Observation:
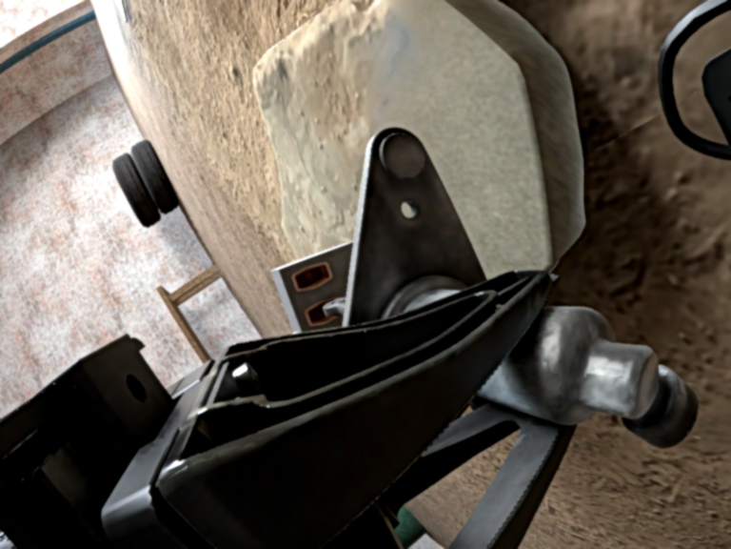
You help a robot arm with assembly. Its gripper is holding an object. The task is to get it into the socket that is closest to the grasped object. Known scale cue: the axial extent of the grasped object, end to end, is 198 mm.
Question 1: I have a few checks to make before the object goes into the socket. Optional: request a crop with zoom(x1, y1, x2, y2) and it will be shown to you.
zoom(300, 260, 420, 380)
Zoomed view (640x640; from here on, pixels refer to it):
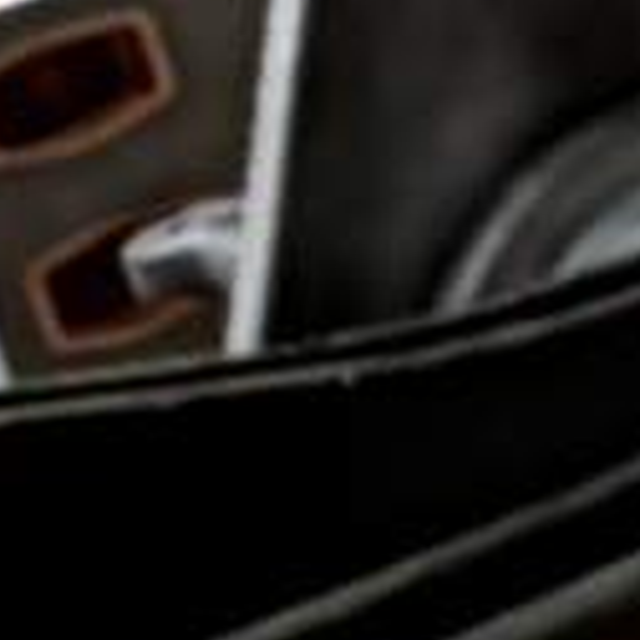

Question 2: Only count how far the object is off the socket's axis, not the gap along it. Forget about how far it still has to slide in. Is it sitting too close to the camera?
Yes

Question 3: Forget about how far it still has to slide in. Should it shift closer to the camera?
No

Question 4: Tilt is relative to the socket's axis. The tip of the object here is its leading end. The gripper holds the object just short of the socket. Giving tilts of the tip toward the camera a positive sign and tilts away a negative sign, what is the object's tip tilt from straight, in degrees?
-3°

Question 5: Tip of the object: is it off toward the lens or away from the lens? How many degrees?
Away from the lens, 3°

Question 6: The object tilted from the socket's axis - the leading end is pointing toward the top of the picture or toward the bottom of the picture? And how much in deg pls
1° up

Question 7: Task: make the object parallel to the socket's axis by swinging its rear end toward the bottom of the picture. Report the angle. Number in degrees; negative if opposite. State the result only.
-1
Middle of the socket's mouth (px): (135, 274)
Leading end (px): (181, 240)
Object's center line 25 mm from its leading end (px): (253, 252)
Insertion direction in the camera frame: [-0.44, 0.03, 0.90]
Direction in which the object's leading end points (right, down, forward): [-0.38, 0.03, 0.92]
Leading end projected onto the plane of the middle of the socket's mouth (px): (120, 233)
